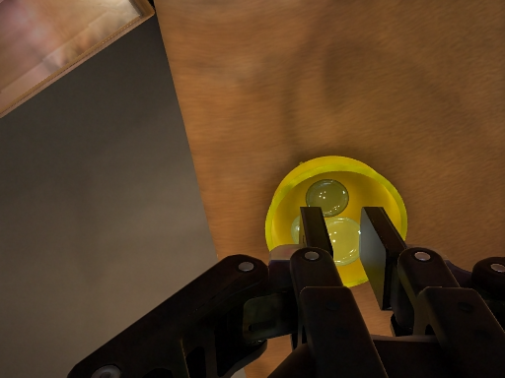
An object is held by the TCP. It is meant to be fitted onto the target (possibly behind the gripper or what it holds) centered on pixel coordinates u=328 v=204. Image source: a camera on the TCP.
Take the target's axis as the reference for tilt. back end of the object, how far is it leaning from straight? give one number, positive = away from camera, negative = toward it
-5°

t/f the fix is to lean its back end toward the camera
false

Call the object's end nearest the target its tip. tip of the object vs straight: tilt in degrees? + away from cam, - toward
+5°

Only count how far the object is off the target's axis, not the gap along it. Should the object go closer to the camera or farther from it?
Farther

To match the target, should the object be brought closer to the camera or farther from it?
Farther
